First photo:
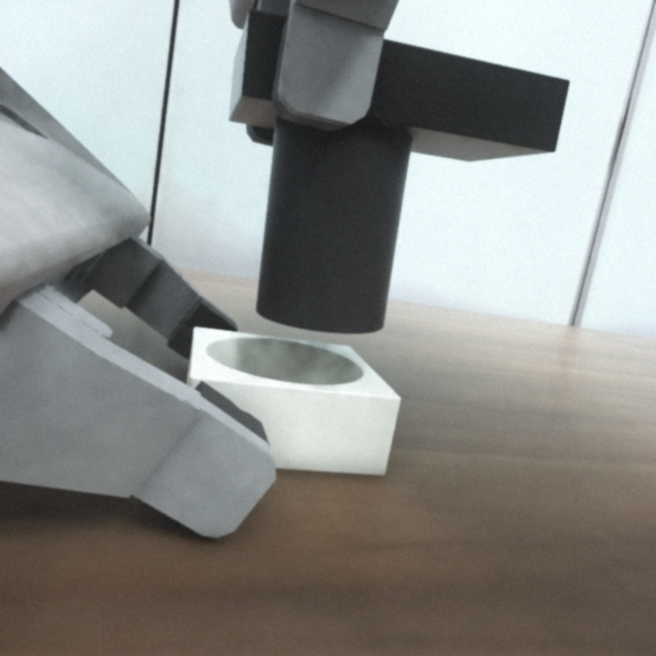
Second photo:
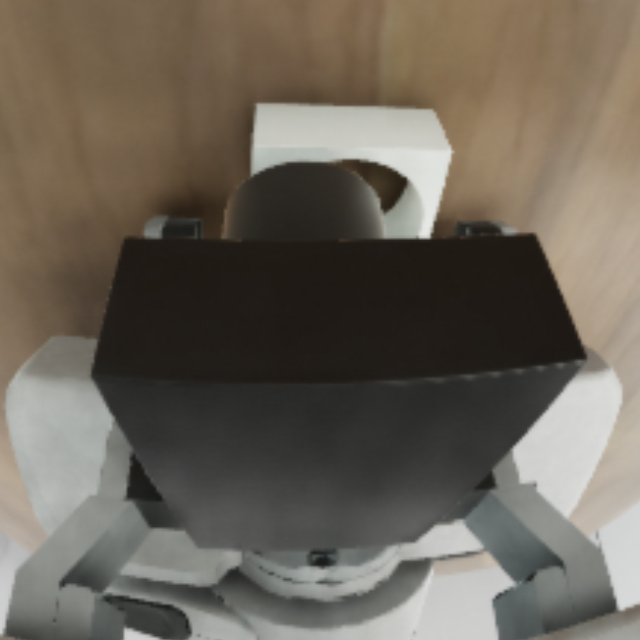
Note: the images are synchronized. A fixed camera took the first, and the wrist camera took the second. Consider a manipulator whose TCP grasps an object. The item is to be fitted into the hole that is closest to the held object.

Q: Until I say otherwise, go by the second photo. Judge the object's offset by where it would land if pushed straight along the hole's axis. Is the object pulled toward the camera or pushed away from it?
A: pulled

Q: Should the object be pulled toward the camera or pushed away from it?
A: pushed

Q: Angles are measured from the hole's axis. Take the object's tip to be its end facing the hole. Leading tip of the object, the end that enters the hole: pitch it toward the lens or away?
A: Away

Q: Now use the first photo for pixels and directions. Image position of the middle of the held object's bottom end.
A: (319, 318)

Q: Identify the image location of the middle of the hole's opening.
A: (285, 358)

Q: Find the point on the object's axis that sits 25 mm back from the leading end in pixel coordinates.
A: (331, 228)

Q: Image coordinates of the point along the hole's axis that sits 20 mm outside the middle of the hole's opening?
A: (298, 282)

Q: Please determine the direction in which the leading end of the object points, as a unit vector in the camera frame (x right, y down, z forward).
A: [-0.13, 0.97, 0.20]

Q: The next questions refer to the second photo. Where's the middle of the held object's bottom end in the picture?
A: (303, 220)

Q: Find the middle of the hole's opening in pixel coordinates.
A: (344, 224)

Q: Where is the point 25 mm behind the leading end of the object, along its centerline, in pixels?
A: (307, 309)

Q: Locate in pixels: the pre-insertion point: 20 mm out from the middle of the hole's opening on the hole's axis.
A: (352, 283)

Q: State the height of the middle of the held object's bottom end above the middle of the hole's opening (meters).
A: 0.0096

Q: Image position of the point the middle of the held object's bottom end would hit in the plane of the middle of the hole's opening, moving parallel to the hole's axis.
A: (301, 193)

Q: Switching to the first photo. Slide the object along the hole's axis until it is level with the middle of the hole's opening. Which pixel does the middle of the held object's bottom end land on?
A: (314, 351)

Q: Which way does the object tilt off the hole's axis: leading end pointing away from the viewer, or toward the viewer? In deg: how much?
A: 1 degree away
